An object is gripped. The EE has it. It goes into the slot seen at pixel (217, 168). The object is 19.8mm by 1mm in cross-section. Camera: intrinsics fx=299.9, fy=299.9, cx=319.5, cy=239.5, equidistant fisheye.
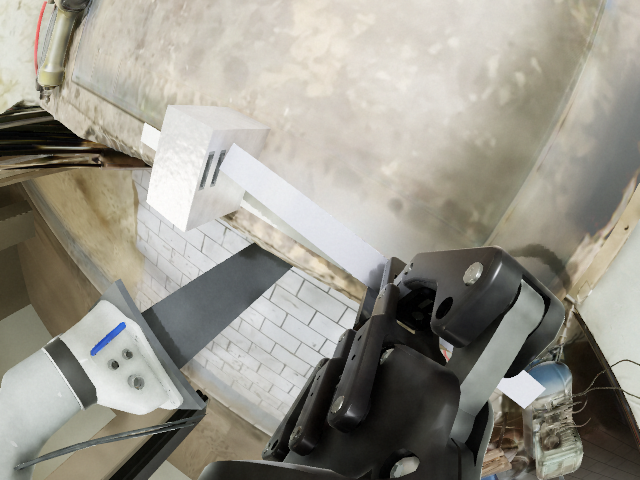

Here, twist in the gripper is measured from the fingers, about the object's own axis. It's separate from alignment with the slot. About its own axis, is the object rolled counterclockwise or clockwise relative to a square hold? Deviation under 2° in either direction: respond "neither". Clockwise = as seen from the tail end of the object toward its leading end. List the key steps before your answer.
Across its leading end, its midline runs from [219, 168] to [233, 143]
Square in the fingers, that would run from [221, 168] to [232, 143]
So it's rolled about 11° clockwise
=> clockwise
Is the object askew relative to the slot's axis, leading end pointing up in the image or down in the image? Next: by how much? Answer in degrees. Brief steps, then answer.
Leading end at [226, 156]
50 mm back along its center line: [282, 199]
If it were straight, that would be at [287, 192]
The difference has a component of 8.3 px down in the image
At about 1.68 px/mm, that's 8.3 / 1.68 = 4.9 mm
Its tail end leans asin(4.9 / 50) = 6° that way, so its leading end points up in the image
=> 6° up
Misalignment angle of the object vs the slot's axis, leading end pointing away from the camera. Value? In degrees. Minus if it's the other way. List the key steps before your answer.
If it were straight, the object would be seen about 58° from end-on
It's seen about 57° from end-on
Its tail end leans 58 - 57 = 1° closer to the camera, so its leading end points farther from the camera
=> 1
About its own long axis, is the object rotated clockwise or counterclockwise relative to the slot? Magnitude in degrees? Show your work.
Across its leading end, its midline runs from [219, 168] to [233, 143]
Matched to the slot, that would run from [221, 168] to [231, 143]
So it's rolled about 12° clockwise
=> 12° clockwise
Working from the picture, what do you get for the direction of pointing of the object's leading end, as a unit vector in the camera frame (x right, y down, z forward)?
[-0.78, -0.61, 0.15]
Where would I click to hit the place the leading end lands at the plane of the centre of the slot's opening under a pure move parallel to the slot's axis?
[223, 154]
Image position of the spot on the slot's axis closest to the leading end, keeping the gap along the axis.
[220, 170]
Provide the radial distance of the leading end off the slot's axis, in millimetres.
10.6
